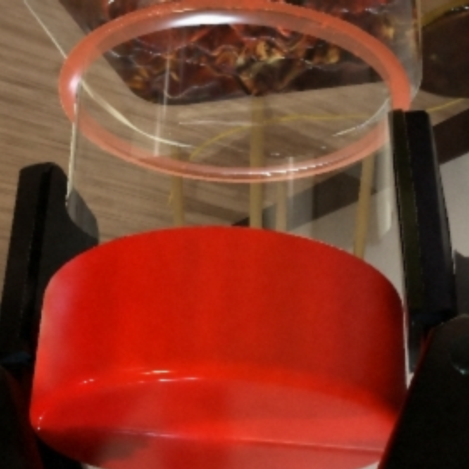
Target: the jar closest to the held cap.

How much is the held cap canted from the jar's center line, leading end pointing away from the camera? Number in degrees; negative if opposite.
13
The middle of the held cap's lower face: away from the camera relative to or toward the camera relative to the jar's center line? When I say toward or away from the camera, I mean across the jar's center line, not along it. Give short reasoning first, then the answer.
Leading end at (223, 320), jar at (233, 117)
Gap along the axis ≈ 32.7 mm
Pushed straight on, it lands at (230, 130)
Its miss has a component of 14.0 px away from the camera
Scale that way ≈ 2.87 px/mm
Offset = 14.0 / 2.87 = 4.9 mm
Answer: Away
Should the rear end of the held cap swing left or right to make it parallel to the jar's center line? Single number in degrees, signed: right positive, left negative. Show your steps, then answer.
Leading end at (223, 320)
20 mm back along its center line: (219, 442)
If it were straight, that would be at (218, 447)
The difference has a component of 0.7 px right
At about 6.63 px/mm, that's 0.7 / 6.63 = 0.1 mm
Its rear end leans asin(0.1 / 20) = 0° that way
Answer: 0
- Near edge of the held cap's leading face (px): (226, 223)
